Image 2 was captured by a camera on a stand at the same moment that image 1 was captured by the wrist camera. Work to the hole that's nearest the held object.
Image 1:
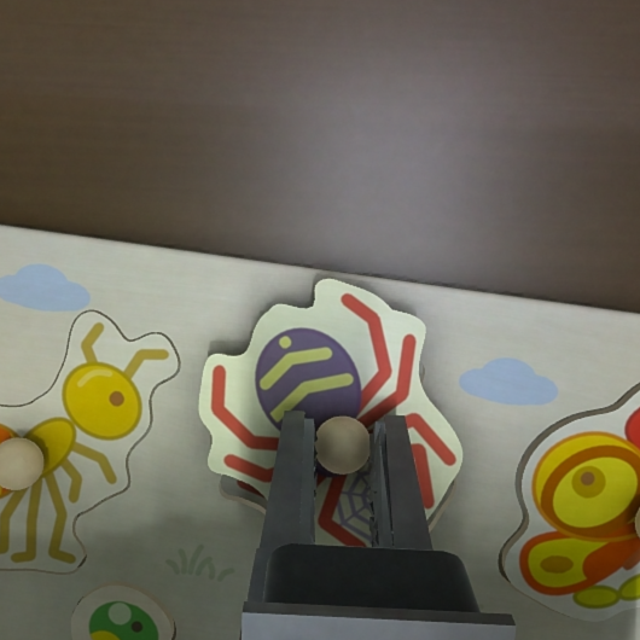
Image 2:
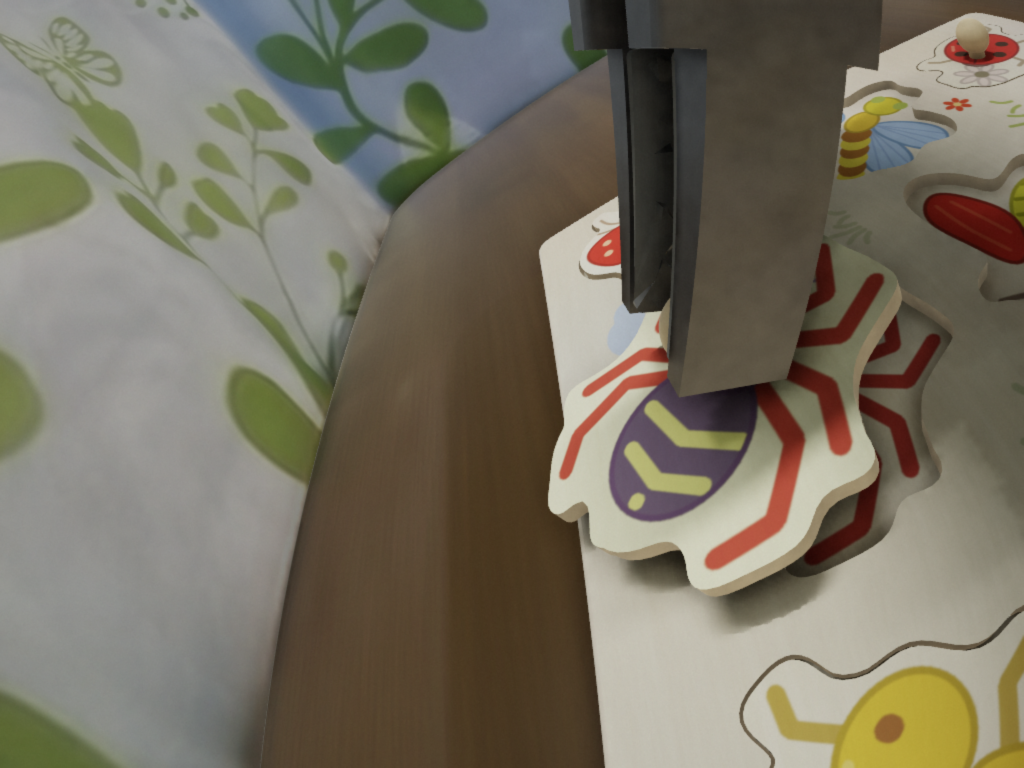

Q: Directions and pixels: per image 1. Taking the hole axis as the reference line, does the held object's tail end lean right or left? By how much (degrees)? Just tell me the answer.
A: right, 1 deg
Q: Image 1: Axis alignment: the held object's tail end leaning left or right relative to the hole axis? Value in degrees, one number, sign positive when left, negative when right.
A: -1
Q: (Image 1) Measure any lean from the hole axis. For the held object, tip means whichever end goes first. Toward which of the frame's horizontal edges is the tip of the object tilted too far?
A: Toward the bottom edge
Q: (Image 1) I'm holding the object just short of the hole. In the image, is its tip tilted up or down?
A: Down
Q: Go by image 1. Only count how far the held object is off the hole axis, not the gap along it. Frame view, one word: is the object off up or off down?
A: up
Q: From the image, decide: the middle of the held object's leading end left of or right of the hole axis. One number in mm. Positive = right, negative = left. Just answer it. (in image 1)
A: -1.0
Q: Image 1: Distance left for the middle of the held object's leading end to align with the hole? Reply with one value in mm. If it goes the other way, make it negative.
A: -1.0
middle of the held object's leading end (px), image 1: [333, 421]
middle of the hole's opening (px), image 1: [336, 454]
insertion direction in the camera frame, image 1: [0.04, -0.11, 0.99]
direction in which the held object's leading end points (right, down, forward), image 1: [0.01, 0.01, 1.00]
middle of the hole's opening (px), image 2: [790, 394]
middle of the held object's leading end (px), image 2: [717, 391]
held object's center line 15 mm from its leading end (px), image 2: [670, 332]
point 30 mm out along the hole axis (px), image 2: [738, 262]
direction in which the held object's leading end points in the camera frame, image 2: [0.68, 0.56, 0.48]
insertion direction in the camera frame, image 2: [0.58, 0.61, 0.53]
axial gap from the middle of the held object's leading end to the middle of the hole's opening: 12.2 mm
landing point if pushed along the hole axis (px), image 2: [739, 434]
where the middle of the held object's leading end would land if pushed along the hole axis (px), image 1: [332, 409]
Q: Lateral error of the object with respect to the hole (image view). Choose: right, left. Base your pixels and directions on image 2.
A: Left
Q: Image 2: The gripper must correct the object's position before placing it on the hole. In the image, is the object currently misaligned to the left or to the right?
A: To the left
